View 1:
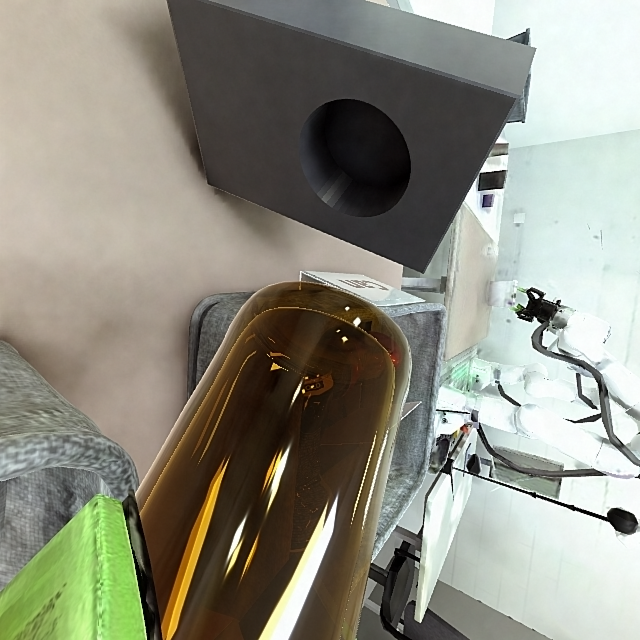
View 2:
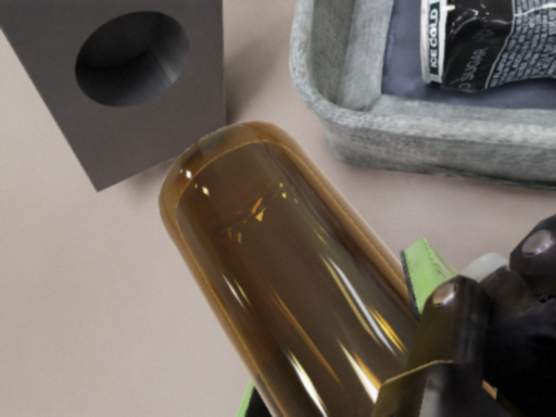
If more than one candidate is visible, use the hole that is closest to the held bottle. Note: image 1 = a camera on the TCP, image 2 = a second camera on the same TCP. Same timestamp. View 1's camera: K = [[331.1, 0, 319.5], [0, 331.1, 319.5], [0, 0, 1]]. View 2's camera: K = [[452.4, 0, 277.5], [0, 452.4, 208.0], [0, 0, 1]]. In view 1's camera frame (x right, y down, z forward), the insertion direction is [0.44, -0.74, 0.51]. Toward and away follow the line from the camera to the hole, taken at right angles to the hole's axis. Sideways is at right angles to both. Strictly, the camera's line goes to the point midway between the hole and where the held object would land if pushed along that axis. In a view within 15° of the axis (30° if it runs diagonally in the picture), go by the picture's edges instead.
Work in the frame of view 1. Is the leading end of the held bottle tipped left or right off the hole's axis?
Left

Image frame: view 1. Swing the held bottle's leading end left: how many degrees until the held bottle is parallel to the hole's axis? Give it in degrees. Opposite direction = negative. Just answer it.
-7.0

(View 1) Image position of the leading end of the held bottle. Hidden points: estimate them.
(329, 330)

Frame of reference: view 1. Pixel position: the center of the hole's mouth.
(351, 165)

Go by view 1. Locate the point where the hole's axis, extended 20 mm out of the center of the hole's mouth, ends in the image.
(333, 189)

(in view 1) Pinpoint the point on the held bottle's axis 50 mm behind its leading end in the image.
(263, 503)

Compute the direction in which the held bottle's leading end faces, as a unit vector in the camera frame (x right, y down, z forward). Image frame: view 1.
[0.33, -0.79, 0.52]

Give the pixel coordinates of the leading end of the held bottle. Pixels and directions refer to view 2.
(223, 173)

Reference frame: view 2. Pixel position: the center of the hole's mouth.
(135, 63)

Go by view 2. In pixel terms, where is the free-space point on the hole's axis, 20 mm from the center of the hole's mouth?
(154, 94)

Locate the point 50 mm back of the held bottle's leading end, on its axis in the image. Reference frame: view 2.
(306, 291)

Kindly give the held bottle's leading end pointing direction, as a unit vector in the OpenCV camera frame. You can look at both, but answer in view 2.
[-0.54, -0.72, 0.43]

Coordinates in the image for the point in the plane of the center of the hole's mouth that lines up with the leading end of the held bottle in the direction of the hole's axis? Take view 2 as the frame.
(120, 13)

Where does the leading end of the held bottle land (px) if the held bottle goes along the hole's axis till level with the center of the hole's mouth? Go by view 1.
(410, 186)
